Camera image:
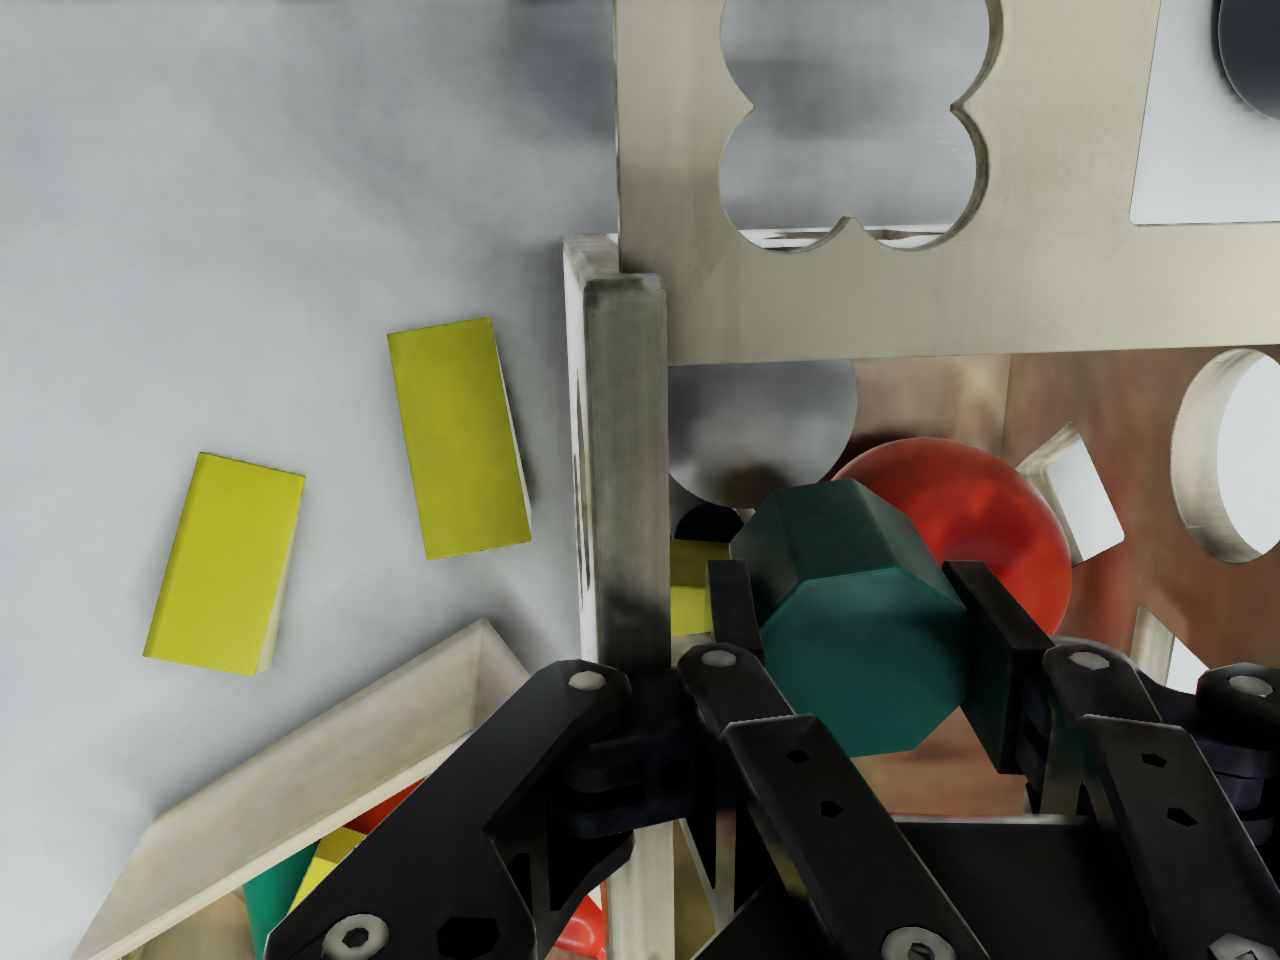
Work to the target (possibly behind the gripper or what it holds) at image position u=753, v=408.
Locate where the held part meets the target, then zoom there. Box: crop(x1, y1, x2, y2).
crop(360, 100, 1060, 800)
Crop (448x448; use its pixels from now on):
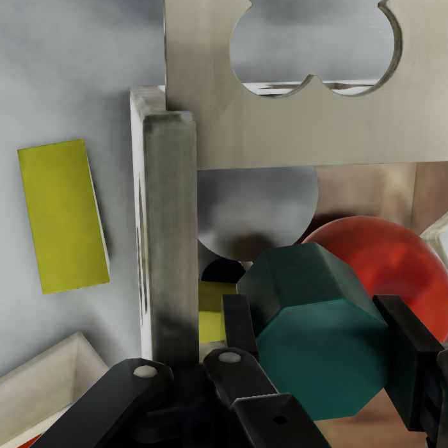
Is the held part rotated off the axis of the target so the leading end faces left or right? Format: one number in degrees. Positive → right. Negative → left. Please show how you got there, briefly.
Leading end at [295, 296]
30 mm back along its center line: [312, 343]
If it were straight, that would be at [327, 338]
The difference has a component of 13.9 px left
At about 3.43 px/mm, that's 13.9 / 3.43 = 4.1 mm
Its rear end leans asin(4.1 / 30) = 8° that way, so its leading end points right
So: 8
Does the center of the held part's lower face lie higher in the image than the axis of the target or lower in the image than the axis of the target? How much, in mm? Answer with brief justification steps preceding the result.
Leading end at [295, 296], target at [252, 197]
Gap along the axis ≈ 31.5 mm
Pushed straight on, it lands at [271, 263]
Its miss has a component of 67.5 px toward the bottom of the picture
Scale that way ≈ 2.54 px/mm
Offset = 67.5 / 2.54 = 26.6 mm
So: Lower, 26.6 mm
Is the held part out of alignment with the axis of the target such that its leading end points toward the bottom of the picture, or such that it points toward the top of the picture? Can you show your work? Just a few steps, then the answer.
Leading end at [295, 296]
30 mm back along its center line: [312, 343]
If it were straight, that would be at [327, 338]
The difference has a component of 5.5 px toward the bottom of the picture
At about 3.18 px/mm, that's 5.5 / 3.18 = 1.7 mm
Its rear end leans asin(1.7 / 30) = 3° that way, so its leading end points toward the top of the picture
So: Up
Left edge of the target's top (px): [183, 198]
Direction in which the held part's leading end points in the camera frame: [0.03, -0.36, 0.93]
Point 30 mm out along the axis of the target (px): [273, 218]
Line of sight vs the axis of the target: 19 deg
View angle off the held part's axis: 28 deg
